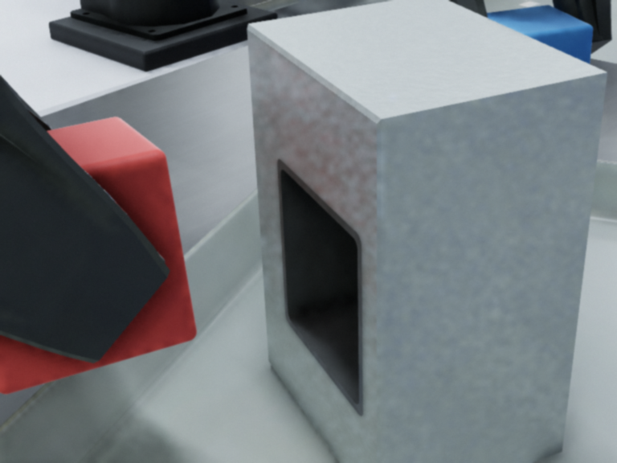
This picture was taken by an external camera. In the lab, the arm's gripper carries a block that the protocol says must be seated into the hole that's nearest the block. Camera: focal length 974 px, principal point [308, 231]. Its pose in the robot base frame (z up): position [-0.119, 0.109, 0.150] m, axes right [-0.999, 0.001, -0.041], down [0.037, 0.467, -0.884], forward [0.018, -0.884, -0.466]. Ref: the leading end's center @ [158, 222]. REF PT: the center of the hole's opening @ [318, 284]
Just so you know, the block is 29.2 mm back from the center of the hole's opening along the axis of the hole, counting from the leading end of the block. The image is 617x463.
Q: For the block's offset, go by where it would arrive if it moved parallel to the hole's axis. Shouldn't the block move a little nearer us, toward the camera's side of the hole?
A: Yes

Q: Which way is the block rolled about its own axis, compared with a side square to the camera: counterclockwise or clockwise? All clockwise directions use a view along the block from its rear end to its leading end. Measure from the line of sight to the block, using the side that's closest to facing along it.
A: Clockwise

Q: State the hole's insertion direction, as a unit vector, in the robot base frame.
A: [-0.91, -0.41, 0.00]

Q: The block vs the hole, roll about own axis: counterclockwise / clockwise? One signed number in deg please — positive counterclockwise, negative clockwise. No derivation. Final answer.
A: +9.4

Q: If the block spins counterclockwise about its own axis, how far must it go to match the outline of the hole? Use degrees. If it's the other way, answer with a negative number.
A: -9.4

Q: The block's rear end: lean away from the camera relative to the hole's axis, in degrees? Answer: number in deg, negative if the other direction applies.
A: +0.5

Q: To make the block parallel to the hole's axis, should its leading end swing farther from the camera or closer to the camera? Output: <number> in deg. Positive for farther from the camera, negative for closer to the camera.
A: +0.5

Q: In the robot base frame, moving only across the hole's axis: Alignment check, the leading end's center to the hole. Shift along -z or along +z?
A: -z
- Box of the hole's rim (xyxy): [280, 166, 359, 408]
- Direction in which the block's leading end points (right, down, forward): [0.91, -0.24, 0.33]
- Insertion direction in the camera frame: [0.91, -0.22, 0.34]
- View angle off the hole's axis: 70.1 deg
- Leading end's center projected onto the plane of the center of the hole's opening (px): [293, 191]
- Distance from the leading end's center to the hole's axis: 20 mm
